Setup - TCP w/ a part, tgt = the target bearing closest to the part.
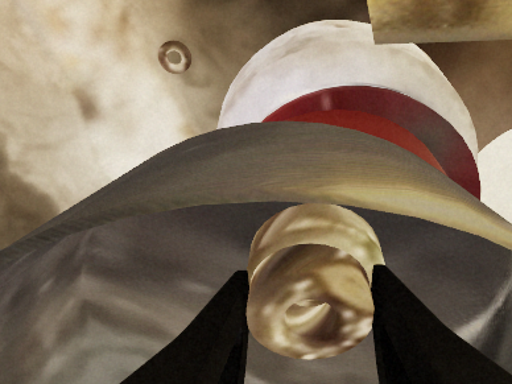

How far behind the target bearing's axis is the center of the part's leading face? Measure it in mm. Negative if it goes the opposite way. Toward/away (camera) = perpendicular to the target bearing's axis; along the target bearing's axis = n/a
+2.2
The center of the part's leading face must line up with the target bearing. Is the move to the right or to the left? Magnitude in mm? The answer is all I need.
2.0 mm right
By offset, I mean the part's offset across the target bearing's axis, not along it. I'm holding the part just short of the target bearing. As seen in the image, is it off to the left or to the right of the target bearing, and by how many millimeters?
To the left, 2.0 mm
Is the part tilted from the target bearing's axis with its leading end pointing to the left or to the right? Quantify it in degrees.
1° right
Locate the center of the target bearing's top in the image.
[316, 281]
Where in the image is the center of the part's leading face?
[309, 289]
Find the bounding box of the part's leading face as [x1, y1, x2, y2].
[250, 243, 369, 329]
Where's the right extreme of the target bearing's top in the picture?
[387, 278]
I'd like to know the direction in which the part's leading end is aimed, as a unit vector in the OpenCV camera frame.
[-0.01, -0.49, 0.87]
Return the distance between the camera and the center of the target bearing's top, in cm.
12.1 cm
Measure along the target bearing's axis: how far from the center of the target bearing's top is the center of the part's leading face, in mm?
0.9 mm
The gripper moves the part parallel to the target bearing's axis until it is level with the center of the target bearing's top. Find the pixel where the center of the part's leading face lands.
[309, 287]
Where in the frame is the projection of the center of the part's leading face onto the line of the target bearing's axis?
[316, 283]
